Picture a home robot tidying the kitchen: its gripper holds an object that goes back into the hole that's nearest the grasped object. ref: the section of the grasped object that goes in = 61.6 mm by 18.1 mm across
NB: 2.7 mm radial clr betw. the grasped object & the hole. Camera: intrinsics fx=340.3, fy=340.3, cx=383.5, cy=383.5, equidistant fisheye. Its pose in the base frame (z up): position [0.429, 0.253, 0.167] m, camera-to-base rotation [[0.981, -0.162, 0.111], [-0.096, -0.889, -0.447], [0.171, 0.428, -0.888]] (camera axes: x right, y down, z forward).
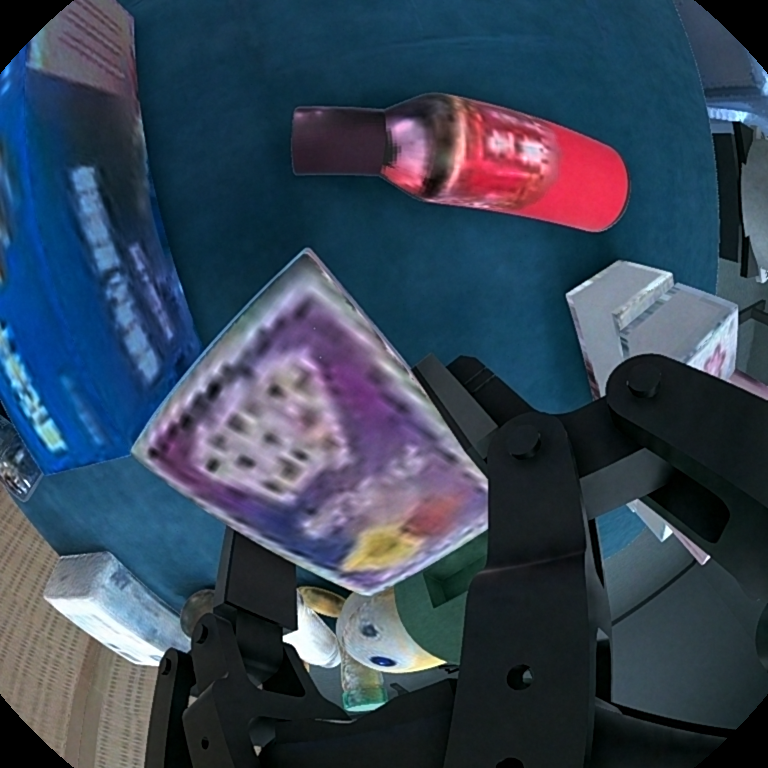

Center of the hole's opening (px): (482, 558)
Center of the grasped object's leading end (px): (433, 540)
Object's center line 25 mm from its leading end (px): (392, 510)
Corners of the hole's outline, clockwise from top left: (422, 572), (528, 503), (550, 537), (433, 609)
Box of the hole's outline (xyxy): [422, 503, 550, 609]
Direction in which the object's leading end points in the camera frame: [0.60, 0.66, 0.46]
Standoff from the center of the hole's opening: 55.8 mm
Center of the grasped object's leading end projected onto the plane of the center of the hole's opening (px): (495, 581)
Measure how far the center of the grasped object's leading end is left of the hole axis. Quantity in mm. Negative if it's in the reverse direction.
-4.1
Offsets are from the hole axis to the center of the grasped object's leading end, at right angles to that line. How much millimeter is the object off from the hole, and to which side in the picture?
4.1 mm to the right
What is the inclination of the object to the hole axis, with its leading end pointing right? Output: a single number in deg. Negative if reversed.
-1.0
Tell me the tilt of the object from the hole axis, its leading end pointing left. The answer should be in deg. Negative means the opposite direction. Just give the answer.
1.0
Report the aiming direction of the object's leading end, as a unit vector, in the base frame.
[0.53, -0.85, -0.02]
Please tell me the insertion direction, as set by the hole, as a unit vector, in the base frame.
[0.54, -0.84, 0.00]
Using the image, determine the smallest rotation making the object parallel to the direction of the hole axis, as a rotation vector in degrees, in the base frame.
[-1, -1, 1]
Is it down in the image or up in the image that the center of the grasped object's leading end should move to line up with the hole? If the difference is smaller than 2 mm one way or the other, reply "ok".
Up
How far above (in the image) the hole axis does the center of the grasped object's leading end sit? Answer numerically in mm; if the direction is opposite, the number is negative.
-14.3
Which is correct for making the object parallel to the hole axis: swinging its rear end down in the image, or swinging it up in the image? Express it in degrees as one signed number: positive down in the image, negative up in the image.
-1.2
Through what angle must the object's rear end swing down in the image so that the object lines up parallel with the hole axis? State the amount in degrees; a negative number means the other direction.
-1.2
